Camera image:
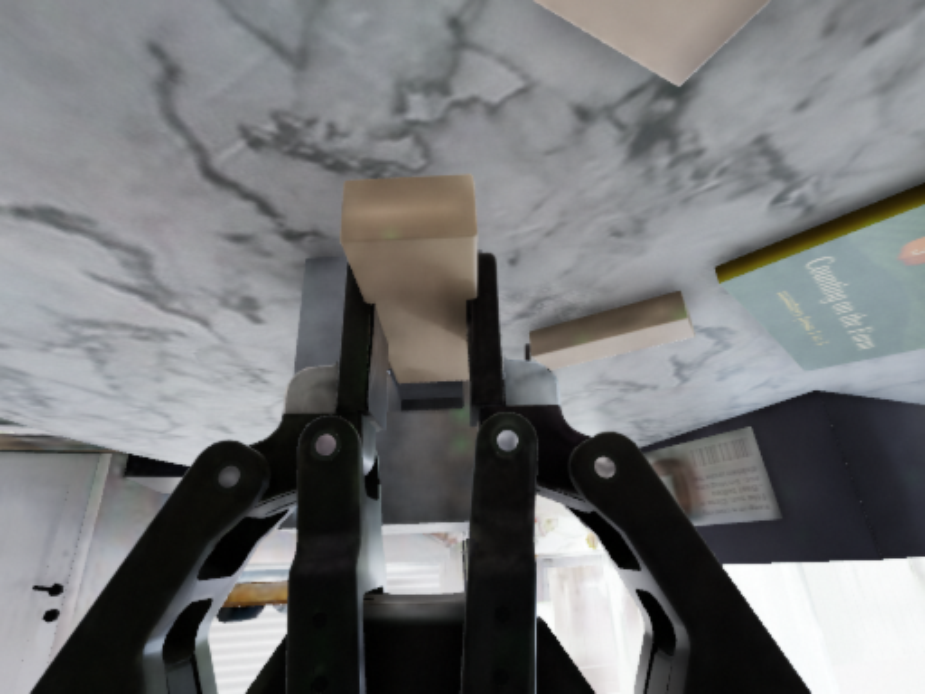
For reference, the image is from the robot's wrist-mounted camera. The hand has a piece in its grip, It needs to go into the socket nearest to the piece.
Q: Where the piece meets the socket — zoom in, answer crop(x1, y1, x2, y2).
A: crop(280, 160, 620, 500)
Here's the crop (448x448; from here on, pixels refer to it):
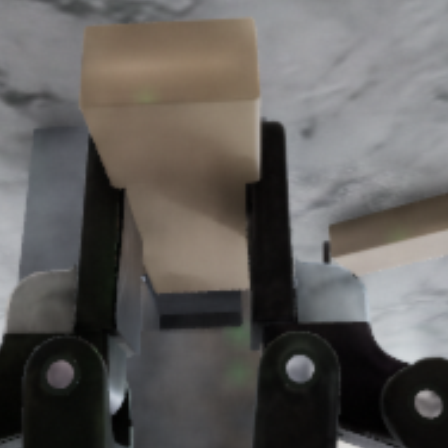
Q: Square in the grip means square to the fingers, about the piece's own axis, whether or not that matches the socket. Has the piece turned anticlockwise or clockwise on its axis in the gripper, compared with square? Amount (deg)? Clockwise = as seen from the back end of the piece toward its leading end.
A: 2° anticlockwise
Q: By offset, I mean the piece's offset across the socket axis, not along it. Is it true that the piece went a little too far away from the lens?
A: Yes
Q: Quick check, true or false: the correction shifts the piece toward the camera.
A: True
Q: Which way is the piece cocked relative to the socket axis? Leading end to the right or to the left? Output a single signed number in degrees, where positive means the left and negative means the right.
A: 0
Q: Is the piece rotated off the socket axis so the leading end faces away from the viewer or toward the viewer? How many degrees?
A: 0°
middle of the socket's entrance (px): [190, 299]
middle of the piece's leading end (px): [206, 264]
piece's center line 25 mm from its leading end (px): [198, 218]
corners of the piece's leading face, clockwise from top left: [155, 239], [256, 234], [259, 289], [154, 294]
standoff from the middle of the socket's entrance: 14 mm
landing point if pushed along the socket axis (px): [210, 284]
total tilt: 0°
